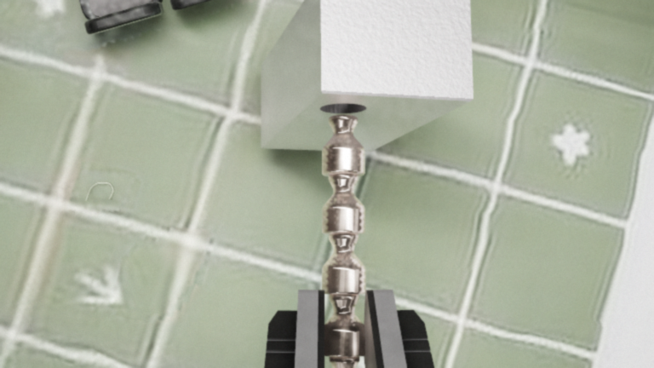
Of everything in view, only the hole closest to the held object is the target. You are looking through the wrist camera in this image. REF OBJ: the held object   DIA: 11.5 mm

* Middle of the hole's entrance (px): (343, 108)
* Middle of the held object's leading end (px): (343, 117)
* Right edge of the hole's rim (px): (366, 108)
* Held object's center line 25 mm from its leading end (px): (343, 209)
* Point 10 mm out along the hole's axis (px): (343, 145)
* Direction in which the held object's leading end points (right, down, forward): [0.00, -0.99, 0.13]
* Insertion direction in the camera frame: [-0.01, -0.99, 0.12]
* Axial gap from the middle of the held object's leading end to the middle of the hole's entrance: 1.4 mm
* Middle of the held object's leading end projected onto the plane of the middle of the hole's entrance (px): (343, 112)
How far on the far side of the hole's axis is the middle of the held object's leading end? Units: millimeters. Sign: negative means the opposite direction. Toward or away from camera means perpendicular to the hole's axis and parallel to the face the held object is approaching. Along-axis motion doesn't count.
4.6
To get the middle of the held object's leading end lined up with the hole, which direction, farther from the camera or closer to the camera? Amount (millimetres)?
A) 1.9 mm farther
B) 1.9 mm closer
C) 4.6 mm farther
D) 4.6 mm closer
D
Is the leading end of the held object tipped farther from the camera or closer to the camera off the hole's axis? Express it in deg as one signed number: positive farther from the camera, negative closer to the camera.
1
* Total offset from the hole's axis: 4.6 mm
